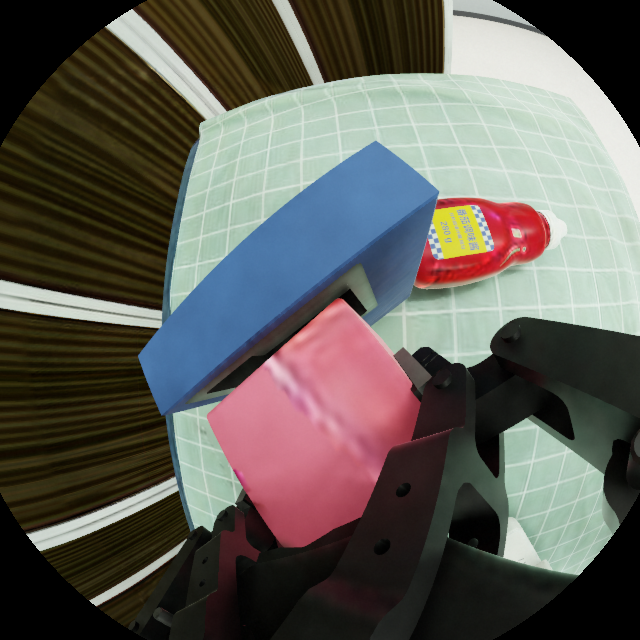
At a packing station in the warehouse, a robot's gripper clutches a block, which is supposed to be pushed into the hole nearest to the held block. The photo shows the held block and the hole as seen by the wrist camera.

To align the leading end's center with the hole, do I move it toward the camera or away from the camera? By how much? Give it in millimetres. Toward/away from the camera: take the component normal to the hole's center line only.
Hard to tell from this view: somewhere between 0 mm and 10 mm away. A closer look or another angle would help.
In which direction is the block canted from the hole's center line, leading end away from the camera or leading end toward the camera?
away
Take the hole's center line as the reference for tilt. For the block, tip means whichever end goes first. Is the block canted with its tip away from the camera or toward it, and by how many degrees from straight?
Tip away from the camera, 11°
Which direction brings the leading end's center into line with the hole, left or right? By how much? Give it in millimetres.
right, 4 mm
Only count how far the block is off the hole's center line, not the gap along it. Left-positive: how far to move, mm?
-4 mm
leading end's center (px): [304, 370]
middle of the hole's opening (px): [300, 346]
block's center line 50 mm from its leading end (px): [367, 460]
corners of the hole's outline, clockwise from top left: [204, 394], [345, 282], [367, 311], [278, 377]
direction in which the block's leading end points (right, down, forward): [-0.55, -0.72, 0.42]
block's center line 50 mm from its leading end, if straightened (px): [364, 456]
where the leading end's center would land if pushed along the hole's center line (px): [291, 349]
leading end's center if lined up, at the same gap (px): [313, 365]
